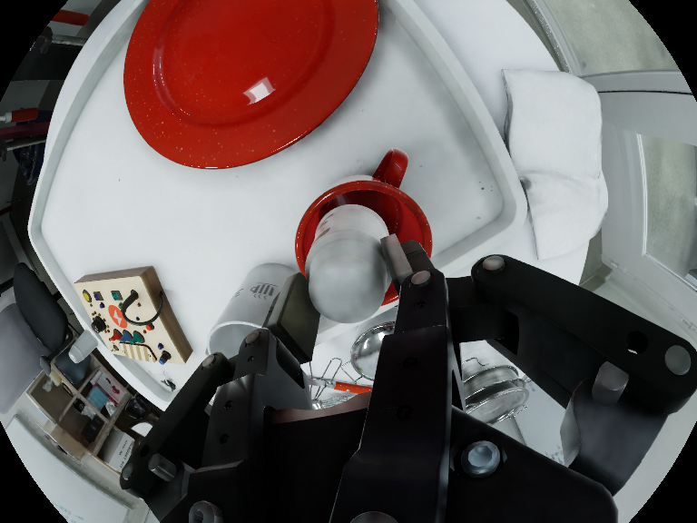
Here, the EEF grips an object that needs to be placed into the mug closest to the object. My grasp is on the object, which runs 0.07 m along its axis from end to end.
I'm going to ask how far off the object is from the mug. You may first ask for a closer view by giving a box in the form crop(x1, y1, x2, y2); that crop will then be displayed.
crop(200, 100, 460, 360)
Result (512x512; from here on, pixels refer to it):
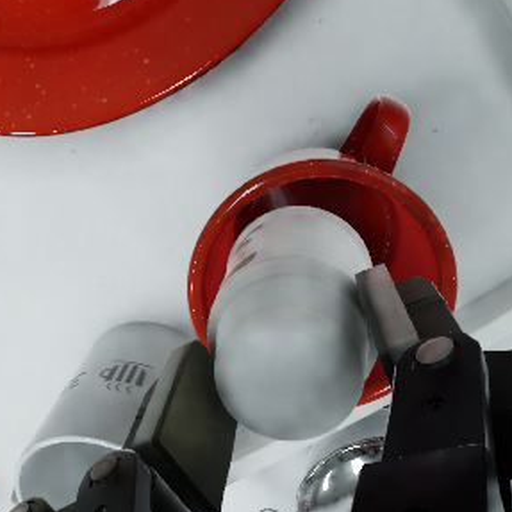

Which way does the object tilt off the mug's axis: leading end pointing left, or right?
Right

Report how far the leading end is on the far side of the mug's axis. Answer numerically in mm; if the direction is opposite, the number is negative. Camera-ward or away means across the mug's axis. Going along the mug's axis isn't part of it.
-10.7

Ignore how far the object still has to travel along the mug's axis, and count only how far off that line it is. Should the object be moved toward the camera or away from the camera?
away from the camera

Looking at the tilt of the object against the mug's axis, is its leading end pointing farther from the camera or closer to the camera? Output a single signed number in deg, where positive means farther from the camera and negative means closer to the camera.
4

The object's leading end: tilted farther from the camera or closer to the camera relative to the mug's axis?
Farther

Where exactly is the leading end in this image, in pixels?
(299, 277)

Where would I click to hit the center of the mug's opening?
(323, 300)

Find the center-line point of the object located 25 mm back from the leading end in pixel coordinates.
(296, 304)

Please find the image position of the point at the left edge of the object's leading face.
(227, 281)

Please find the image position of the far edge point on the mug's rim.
(328, 404)

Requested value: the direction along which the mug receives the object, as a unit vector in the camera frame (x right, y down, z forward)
[0.01, -0.43, 0.90]

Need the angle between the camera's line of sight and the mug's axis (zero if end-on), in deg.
23

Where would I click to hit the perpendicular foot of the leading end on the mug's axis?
(324, 307)

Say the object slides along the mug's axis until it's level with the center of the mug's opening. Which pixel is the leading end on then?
(299, 271)

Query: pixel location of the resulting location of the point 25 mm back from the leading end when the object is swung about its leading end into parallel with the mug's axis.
(299, 310)

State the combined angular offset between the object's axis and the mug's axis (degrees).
4
